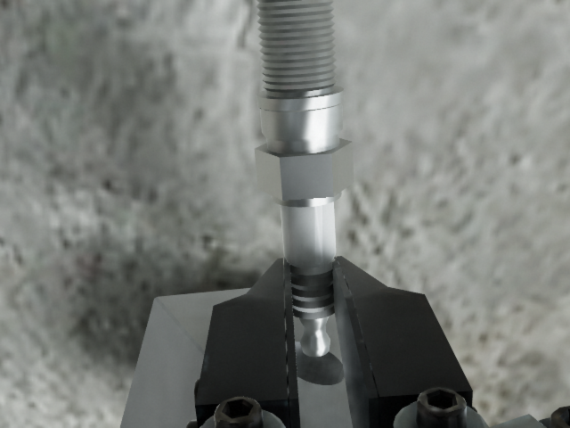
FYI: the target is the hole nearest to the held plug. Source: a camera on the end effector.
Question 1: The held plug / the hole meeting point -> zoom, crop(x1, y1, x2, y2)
crop(120, 88, 460, 428)
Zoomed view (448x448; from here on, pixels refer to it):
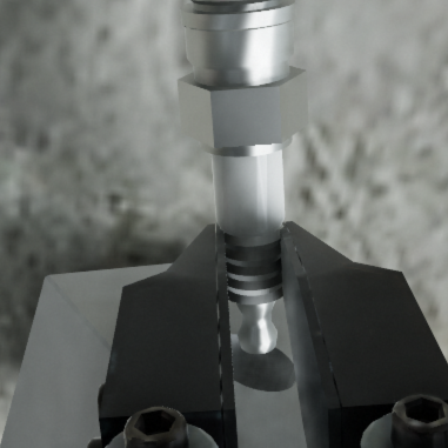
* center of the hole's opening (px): (253, 361)
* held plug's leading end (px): (258, 344)
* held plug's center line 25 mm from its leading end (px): (249, 198)
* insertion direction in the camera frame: [-0.29, 0.90, 0.33]
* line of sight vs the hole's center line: 59°
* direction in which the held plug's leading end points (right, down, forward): [0.07, 0.94, 0.33]
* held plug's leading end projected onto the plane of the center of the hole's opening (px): (251, 363)
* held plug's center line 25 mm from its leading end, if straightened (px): (310, 206)
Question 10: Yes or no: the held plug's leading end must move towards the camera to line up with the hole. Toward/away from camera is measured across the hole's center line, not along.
no
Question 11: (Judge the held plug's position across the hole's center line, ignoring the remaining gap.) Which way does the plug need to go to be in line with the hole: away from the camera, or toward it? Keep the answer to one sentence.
It needs to go away from the camera.
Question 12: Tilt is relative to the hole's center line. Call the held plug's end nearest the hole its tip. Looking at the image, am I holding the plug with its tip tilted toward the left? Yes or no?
No
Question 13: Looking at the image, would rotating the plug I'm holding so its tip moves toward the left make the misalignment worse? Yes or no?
No
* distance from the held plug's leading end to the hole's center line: 0.7 mm
